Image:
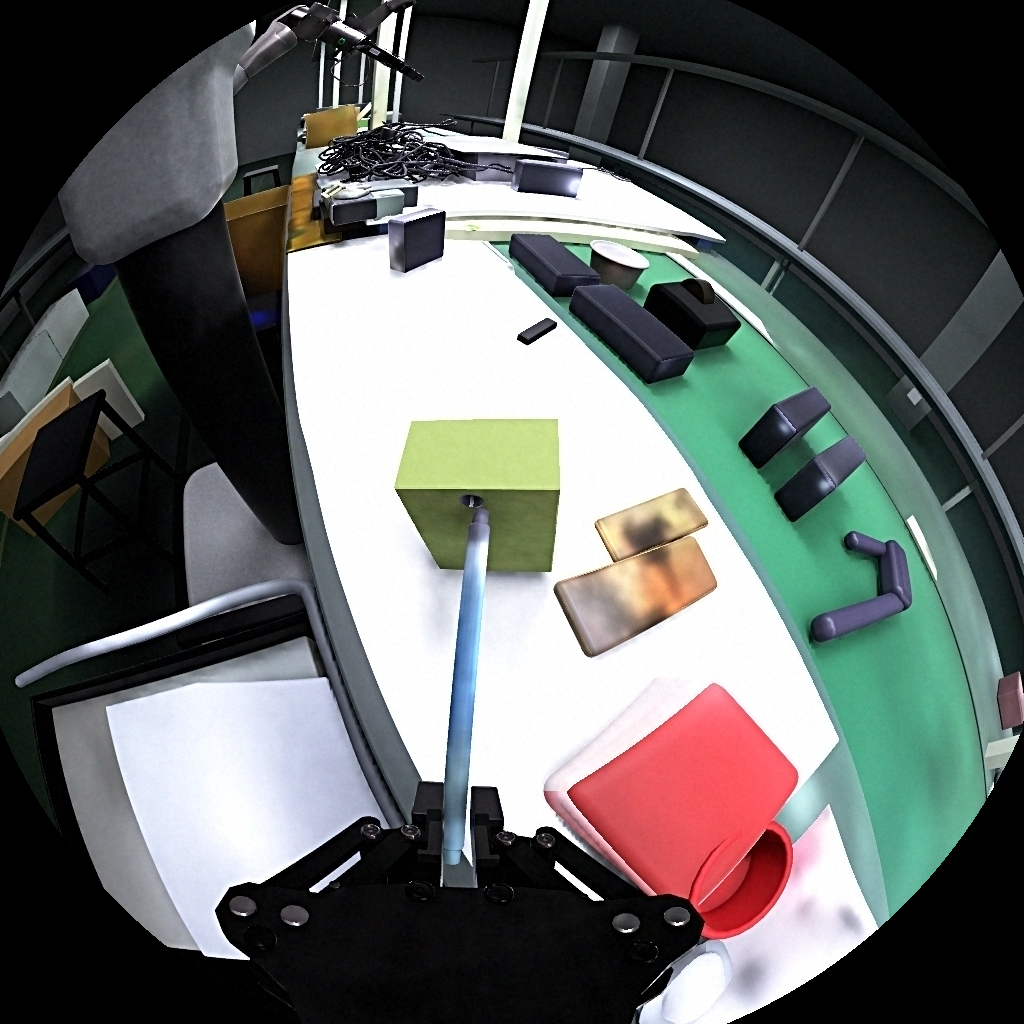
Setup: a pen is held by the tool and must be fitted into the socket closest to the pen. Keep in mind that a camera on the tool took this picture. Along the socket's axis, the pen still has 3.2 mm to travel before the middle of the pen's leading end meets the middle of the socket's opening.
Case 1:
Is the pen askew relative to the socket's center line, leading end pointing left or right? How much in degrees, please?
right, 1 deg
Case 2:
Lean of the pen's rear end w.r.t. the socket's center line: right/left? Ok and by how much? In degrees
left, 1 deg
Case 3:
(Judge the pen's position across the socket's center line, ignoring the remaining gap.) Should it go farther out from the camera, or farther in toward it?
Farther in toward the camera, 1.7 mm.
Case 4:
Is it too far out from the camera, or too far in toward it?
Too far out from the camera, 1.7 mm.
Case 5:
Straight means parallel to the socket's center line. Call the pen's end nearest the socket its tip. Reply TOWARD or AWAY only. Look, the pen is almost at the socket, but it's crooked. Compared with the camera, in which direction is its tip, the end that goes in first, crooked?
TOWARD
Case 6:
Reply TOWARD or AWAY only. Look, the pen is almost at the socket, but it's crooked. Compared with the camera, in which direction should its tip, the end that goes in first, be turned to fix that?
AWAY
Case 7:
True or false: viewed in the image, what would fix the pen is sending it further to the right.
False
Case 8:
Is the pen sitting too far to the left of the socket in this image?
No
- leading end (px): (481, 511)
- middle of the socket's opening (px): (471, 501)
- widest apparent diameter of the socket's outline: 22 px
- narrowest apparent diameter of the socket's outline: 12 px
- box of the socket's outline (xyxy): [460, 495, 482, 506]
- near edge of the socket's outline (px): (472, 495)
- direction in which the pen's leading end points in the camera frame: [0.07, -0.89, 0.45]
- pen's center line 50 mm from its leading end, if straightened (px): (469, 639)
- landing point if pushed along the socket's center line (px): (482, 504)
